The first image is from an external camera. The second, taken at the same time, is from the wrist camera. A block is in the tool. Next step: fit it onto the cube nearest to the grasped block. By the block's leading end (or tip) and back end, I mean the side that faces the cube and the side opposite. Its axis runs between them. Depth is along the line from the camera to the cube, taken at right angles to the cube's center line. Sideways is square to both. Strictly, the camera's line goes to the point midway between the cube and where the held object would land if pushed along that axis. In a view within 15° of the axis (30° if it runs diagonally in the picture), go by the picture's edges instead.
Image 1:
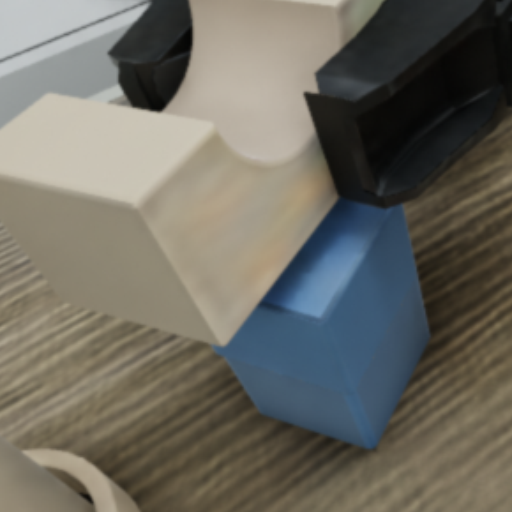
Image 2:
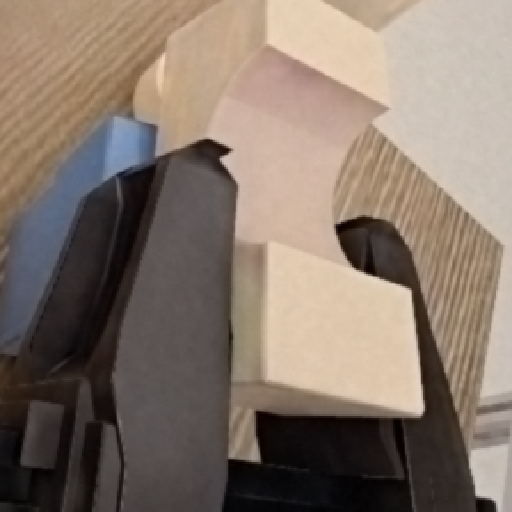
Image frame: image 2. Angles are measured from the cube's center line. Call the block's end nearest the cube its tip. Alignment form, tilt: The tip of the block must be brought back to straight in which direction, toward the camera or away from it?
The tip must be brought back 1.9° away from the camera.
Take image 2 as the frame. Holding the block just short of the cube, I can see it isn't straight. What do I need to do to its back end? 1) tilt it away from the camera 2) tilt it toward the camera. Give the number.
2
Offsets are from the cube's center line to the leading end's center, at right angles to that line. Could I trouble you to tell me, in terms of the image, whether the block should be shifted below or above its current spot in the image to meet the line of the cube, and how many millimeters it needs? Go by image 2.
Above, 6 mm
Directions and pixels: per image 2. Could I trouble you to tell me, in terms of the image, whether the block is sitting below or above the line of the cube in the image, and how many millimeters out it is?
Below, 6 mm
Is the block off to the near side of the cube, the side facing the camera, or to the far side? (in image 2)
far
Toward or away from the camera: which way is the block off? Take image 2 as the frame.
Away from the camera
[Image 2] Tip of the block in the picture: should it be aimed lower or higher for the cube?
lower
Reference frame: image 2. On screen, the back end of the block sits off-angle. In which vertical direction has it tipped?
Down
